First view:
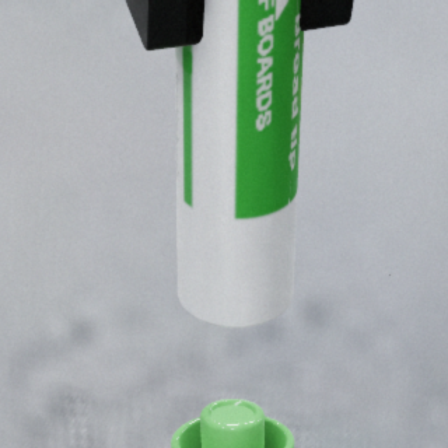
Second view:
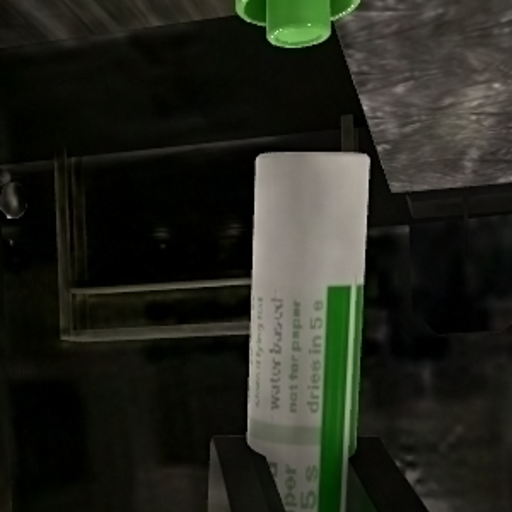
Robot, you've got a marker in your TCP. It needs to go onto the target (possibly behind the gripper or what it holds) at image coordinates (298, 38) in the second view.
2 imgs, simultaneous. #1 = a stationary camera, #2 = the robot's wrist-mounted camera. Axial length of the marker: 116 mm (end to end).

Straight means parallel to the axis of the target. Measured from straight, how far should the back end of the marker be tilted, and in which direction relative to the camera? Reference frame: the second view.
10°, toward the camera
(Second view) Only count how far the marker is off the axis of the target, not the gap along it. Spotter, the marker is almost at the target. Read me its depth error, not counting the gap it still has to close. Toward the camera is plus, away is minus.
+1.7 mm
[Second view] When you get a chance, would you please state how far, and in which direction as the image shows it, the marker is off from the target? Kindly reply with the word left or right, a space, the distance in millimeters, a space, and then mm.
right 1.6 mm
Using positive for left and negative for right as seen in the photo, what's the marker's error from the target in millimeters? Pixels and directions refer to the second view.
-1.6 mm
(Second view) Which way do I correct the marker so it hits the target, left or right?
left
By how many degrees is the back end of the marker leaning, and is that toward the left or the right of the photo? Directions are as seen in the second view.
4°, toward the left.
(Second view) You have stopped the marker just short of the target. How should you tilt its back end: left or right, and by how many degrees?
Right, 4°
